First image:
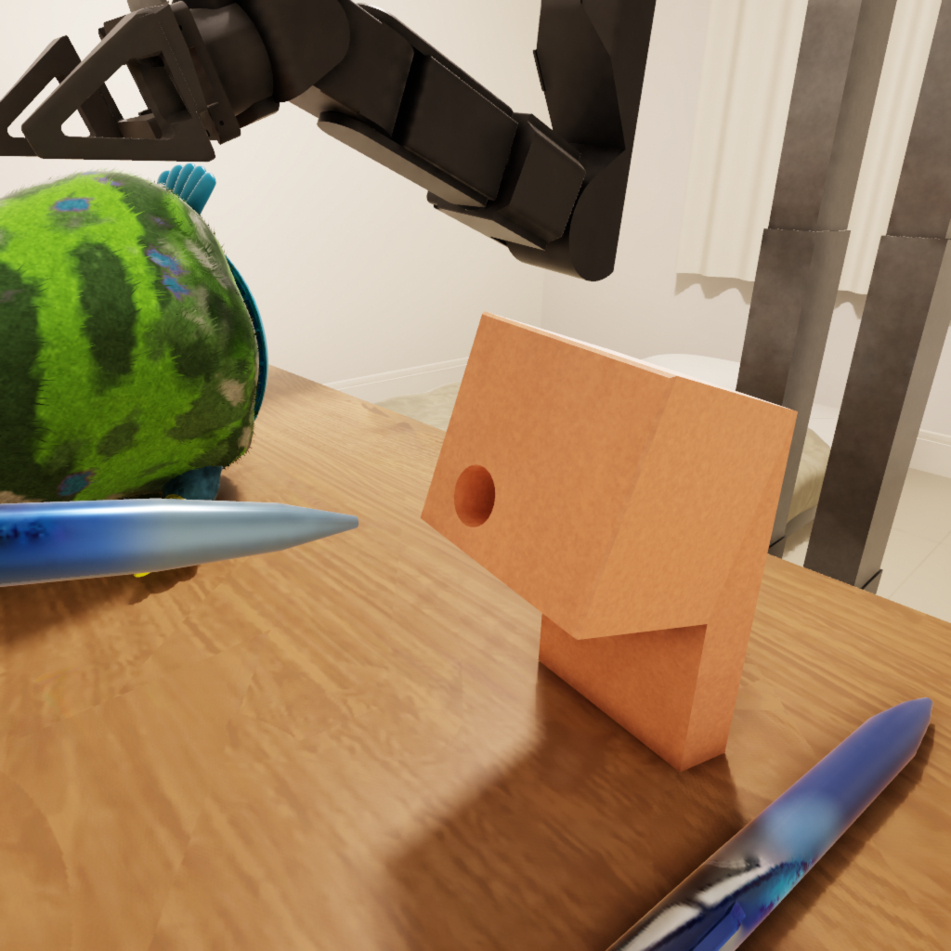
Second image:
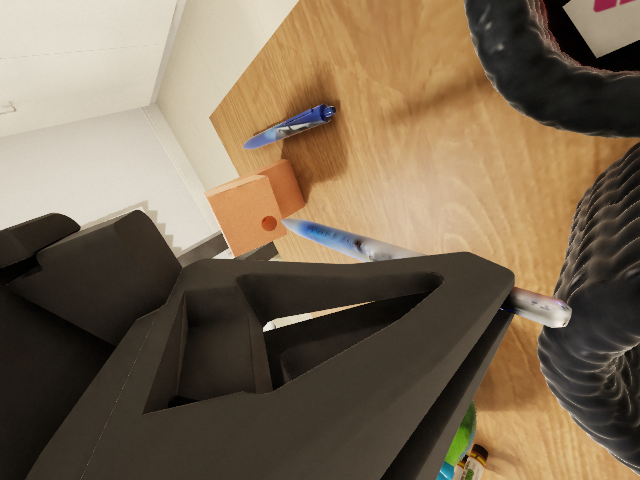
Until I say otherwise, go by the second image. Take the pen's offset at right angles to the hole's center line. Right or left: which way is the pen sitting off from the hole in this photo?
right
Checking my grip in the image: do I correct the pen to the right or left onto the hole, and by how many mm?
Left, 1 mm
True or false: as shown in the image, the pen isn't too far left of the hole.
True
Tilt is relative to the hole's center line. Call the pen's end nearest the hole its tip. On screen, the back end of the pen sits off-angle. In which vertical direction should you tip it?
Down
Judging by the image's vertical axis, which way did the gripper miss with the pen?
Up
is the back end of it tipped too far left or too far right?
right
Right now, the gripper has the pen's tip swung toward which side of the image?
Left
